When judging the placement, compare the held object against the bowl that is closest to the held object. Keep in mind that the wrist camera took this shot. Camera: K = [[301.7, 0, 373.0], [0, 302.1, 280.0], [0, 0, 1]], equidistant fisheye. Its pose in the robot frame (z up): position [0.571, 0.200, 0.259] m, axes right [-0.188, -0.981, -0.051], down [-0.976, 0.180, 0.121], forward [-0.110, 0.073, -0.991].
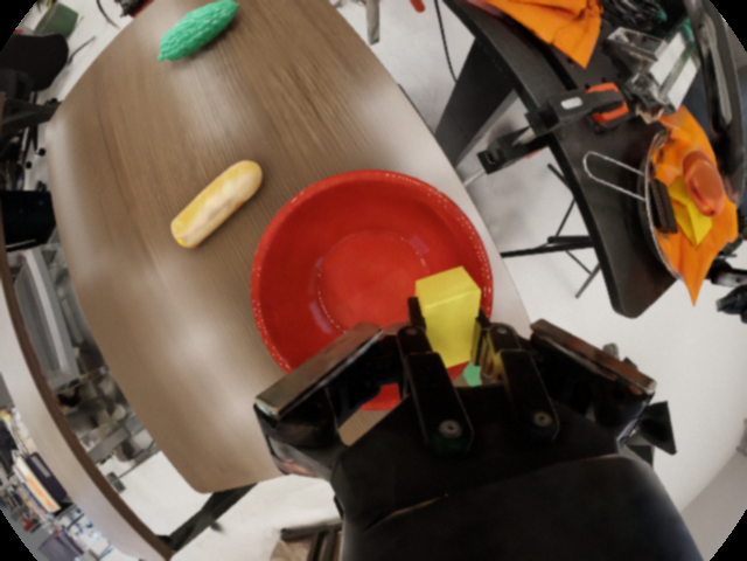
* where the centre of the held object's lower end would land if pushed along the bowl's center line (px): (435, 302)
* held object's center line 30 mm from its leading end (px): (445, 329)
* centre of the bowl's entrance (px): (367, 298)
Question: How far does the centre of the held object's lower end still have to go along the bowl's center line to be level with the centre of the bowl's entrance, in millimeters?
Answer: Hard to tell when looking along the axis: probably 4 to 23 mm. A look from the side would help.
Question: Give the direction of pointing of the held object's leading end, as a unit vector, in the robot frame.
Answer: [0.22, -0.05, -0.97]
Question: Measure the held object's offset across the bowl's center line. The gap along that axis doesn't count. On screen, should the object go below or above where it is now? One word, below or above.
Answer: above
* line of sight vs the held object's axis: 26°
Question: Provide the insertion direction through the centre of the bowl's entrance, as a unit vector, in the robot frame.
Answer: [0.00, 0.00, -1.00]
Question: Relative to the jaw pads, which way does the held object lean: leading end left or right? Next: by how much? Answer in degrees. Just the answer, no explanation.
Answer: 0°
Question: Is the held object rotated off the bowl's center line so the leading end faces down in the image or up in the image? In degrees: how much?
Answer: up, 13°
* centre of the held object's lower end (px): (437, 304)
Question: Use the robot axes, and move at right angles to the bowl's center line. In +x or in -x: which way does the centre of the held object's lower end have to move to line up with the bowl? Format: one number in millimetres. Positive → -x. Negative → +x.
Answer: -10
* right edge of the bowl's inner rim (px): (483, 299)
